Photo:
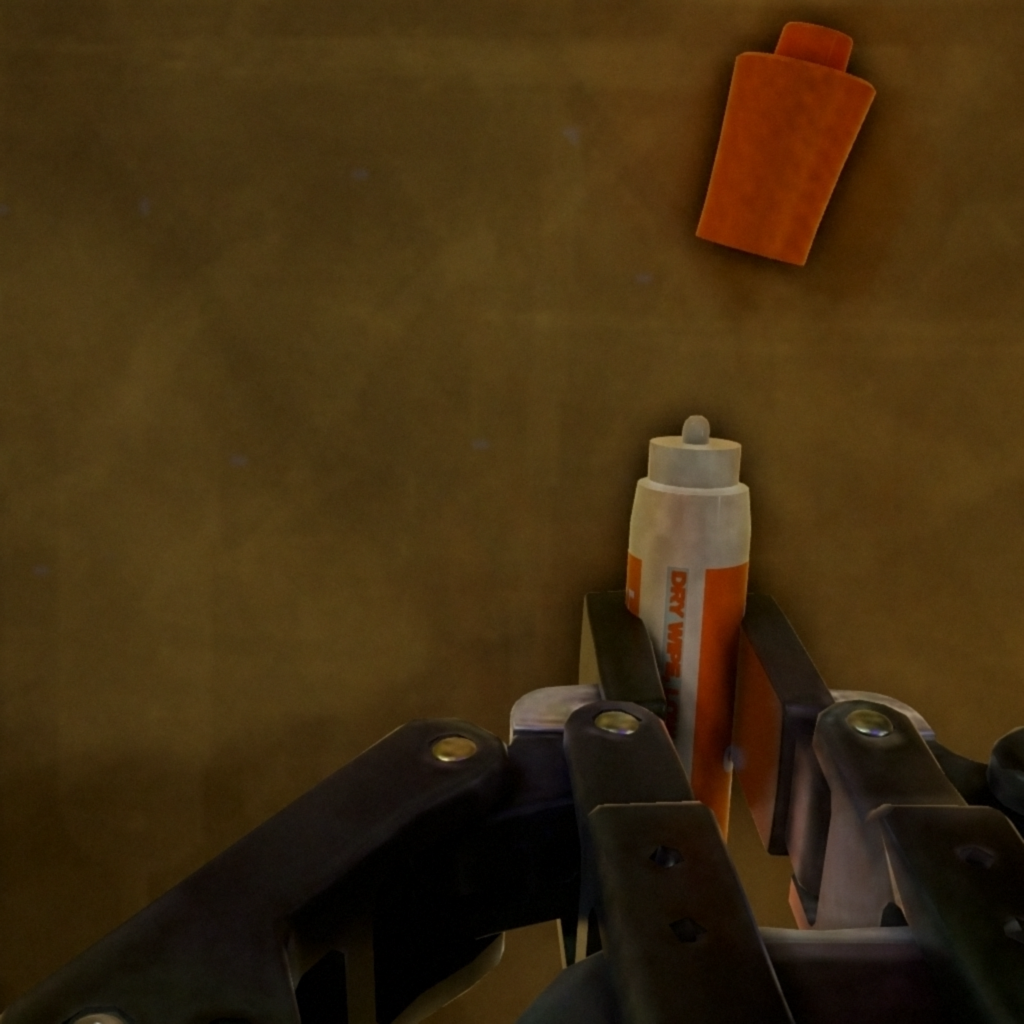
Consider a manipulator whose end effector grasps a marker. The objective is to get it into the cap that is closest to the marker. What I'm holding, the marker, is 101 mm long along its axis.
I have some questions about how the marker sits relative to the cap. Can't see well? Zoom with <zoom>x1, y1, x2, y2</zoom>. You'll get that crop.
<zoom>430, 190, 1020, 780</zoom>
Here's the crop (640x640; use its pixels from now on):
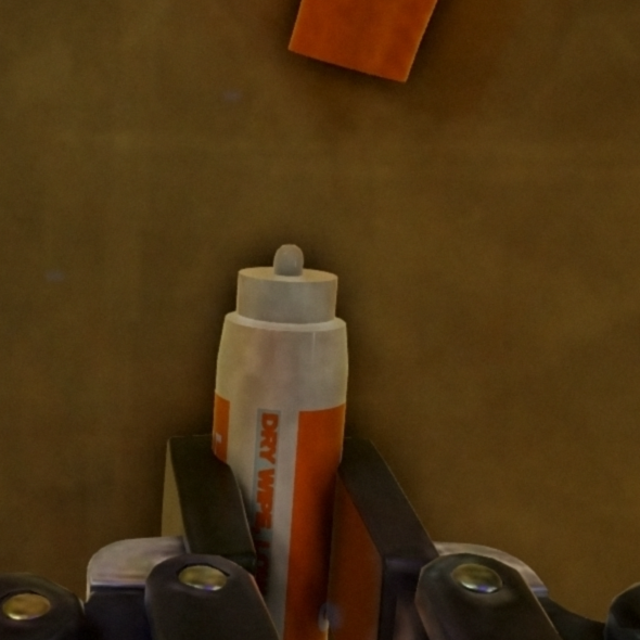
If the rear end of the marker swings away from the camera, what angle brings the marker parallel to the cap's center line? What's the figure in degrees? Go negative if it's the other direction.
3
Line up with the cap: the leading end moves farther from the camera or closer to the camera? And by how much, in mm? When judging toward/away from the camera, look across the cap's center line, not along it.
Unclear from this view: somewhere between 1.0 mm farther and 16.0 mm farther. A closer look or another angle would help.
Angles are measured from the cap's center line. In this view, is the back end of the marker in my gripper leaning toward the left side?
No
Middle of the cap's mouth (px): [346, 65]
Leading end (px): [289, 244]
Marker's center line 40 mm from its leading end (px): [270, 536]
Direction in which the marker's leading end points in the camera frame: [0.03, -0.98, -0.22]
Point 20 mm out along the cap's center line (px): [298, 214]
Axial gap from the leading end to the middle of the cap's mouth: 23.1 mm
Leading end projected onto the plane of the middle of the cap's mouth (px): [346, 67]
